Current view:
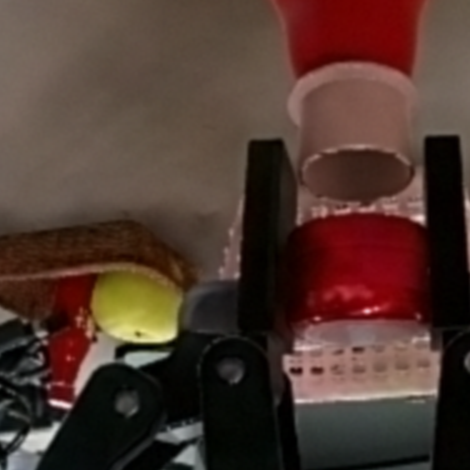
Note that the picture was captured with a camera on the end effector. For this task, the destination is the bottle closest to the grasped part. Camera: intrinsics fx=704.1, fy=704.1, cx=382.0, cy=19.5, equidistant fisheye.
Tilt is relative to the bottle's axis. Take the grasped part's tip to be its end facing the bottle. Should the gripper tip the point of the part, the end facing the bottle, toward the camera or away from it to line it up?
Away from it
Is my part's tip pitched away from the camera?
No.
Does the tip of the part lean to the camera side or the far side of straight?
It leans to the camera side, by 4°.
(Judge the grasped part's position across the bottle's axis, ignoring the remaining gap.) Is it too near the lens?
No
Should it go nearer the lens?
Yes
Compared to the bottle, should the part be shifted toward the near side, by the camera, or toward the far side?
Toward the near side, 2 mm.
